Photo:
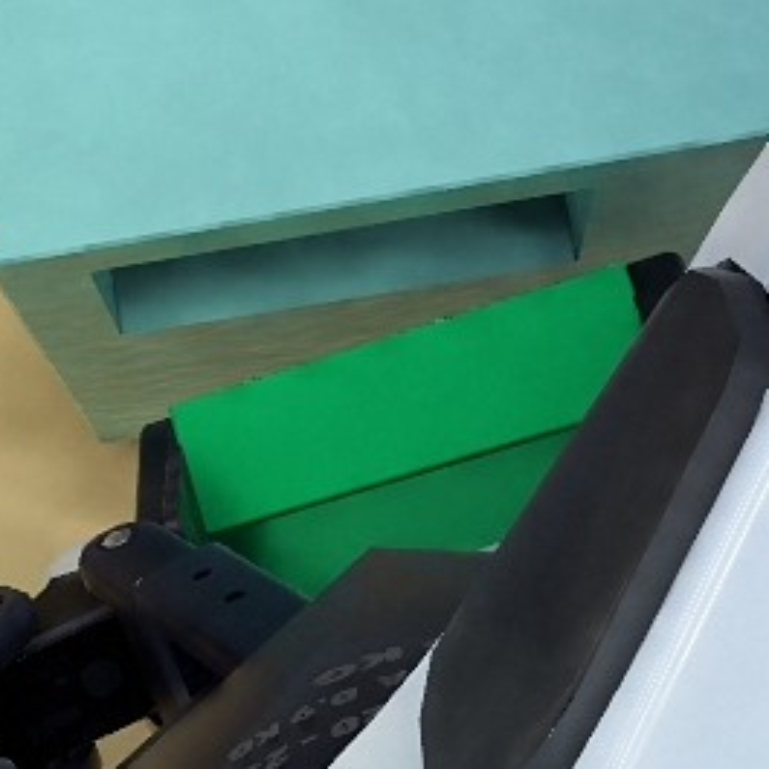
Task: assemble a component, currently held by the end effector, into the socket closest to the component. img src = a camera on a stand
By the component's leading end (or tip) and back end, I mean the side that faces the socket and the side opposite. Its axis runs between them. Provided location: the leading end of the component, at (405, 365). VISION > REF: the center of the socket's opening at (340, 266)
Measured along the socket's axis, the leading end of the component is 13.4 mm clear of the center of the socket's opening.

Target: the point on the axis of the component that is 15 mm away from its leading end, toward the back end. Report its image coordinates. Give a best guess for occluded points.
(437, 464)

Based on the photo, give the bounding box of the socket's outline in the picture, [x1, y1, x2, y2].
[89, 186, 595, 335]

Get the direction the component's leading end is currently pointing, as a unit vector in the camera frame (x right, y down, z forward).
[-0.20, -0.91, 0.36]

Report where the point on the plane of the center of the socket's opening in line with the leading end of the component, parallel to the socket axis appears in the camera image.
(389, 274)

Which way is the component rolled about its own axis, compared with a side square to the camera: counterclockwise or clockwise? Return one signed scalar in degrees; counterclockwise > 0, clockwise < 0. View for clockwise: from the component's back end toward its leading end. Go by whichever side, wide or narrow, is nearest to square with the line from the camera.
4

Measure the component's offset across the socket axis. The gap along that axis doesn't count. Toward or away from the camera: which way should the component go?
Toward the camera

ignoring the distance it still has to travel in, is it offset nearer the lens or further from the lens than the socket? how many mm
further from the lens, 8 mm

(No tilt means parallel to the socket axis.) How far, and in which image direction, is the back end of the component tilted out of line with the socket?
7° to the right

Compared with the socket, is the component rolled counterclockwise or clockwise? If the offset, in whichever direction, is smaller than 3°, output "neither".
Counterclockwise

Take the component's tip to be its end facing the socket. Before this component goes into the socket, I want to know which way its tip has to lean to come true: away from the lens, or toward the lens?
Toward the lens

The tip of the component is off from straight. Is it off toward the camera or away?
away
